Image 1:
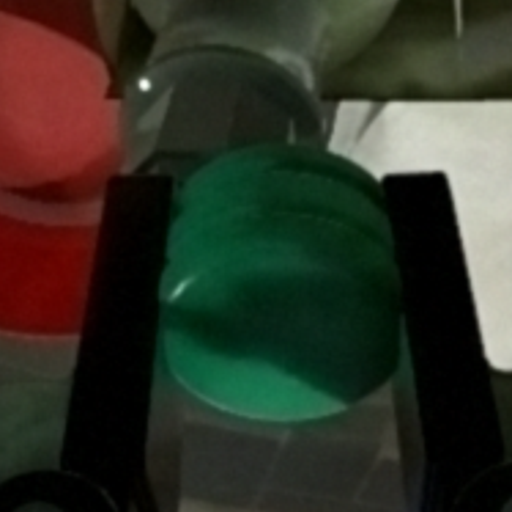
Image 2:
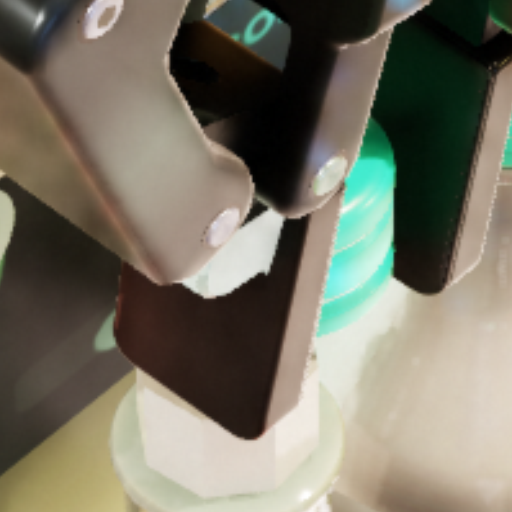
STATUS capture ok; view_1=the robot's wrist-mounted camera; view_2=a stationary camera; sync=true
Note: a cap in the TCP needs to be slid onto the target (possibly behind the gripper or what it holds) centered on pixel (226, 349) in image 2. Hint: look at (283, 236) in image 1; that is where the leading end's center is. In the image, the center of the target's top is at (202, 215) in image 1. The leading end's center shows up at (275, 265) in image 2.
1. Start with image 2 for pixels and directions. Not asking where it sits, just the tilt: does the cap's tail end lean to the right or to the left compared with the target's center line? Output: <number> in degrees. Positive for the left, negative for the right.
0
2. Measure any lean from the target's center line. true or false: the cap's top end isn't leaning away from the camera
false
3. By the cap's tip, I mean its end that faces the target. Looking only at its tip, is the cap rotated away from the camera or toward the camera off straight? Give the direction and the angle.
Toward the camera, 6°
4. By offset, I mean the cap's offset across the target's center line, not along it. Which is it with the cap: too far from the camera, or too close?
Too far from the camera, 8.2 mm.
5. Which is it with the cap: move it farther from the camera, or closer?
Move it closer to the camera, 8.2 mm.
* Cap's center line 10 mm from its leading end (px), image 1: (282, 298)
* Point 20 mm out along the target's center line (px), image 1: (173, 347)
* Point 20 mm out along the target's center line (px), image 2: (225, 224)
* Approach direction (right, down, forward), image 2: [-0.02, 0.69, 0.72]
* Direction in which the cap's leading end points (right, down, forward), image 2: [-0.02, 0.76, 0.65]
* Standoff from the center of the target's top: 4.4 mm
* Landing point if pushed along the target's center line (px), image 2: (275, 292)
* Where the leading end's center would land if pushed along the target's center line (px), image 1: (287, 210)
